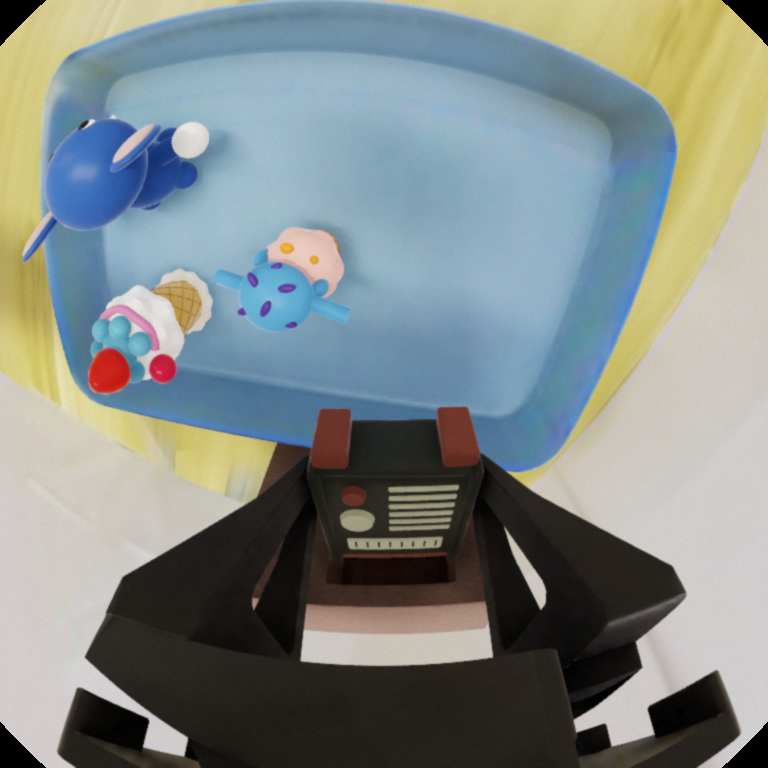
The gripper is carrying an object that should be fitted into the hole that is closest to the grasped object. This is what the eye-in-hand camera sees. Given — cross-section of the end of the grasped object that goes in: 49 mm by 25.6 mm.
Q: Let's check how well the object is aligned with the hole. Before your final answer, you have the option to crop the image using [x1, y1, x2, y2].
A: [250, 370, 490, 610]
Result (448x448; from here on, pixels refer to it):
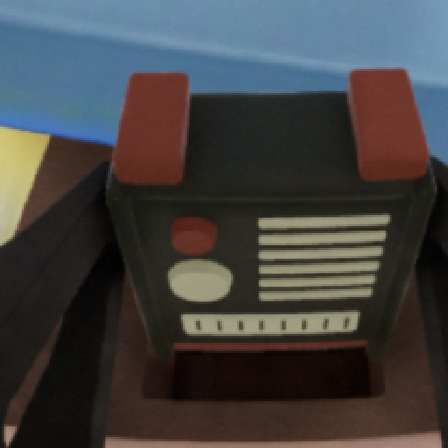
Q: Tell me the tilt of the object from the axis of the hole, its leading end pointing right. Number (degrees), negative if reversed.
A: -3
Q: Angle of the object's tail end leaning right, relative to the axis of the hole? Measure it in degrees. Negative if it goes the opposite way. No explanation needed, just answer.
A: 3
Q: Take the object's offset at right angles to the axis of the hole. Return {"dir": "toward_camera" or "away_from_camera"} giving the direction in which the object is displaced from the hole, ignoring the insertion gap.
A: {"dir": "away_from_camera"}
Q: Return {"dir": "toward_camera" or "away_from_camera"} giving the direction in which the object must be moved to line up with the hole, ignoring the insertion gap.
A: {"dir": "toward_camera"}
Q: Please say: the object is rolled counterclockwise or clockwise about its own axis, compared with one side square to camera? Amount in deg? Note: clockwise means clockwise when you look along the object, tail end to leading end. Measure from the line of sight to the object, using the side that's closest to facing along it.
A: Counterclockwise, 1°
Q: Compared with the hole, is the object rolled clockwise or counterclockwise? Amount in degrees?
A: Counterclockwise, 1°
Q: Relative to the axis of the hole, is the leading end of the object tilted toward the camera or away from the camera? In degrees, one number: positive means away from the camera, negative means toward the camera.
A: 4
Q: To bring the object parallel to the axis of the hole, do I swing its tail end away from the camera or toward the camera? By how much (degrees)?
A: Away, 4°
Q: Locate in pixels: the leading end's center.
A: (269, 315)
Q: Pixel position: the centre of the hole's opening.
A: (262, 345)
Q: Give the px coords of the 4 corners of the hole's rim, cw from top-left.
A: (155, 294), (373, 289), (385, 395), (140, 399)
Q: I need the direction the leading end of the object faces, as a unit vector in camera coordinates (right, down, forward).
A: [0.02, 0.80, 0.59]
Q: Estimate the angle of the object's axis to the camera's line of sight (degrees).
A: 28°
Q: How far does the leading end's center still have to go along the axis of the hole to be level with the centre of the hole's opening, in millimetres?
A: 4 mm
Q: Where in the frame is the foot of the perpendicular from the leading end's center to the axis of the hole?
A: (261, 336)
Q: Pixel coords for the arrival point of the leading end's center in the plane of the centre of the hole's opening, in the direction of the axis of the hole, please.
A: (270, 324)
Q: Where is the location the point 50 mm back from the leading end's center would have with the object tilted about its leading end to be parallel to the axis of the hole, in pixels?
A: (252, 157)
